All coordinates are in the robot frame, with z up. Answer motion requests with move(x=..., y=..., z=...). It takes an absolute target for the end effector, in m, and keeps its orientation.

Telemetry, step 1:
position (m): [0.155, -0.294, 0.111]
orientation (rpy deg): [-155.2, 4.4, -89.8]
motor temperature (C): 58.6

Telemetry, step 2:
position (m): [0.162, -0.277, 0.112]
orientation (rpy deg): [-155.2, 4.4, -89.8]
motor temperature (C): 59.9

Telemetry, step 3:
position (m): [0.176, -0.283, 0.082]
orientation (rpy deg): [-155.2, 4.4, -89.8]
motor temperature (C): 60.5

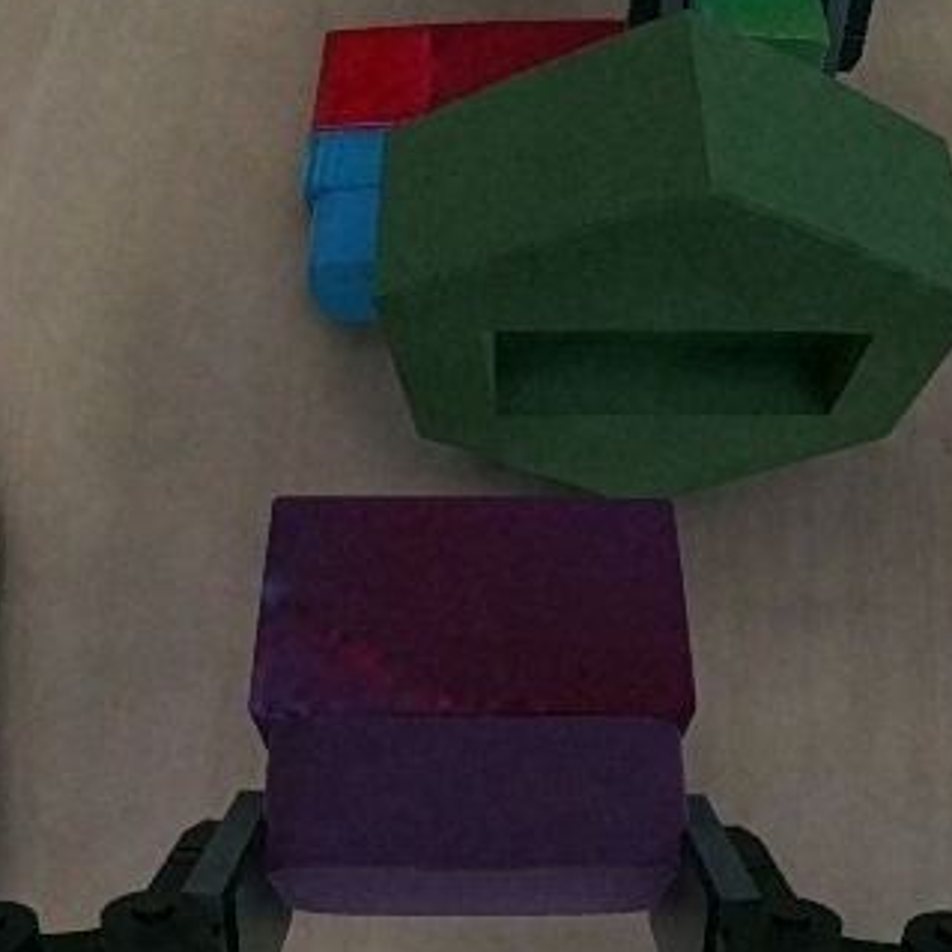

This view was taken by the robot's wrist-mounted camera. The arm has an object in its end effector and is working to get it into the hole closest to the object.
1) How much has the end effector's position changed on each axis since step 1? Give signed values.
[0.021, 0.011, -0.029]
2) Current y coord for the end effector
-0.283
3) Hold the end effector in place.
move(x=0.176, y=-0.283, z=0.082)
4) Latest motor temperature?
60.5 C
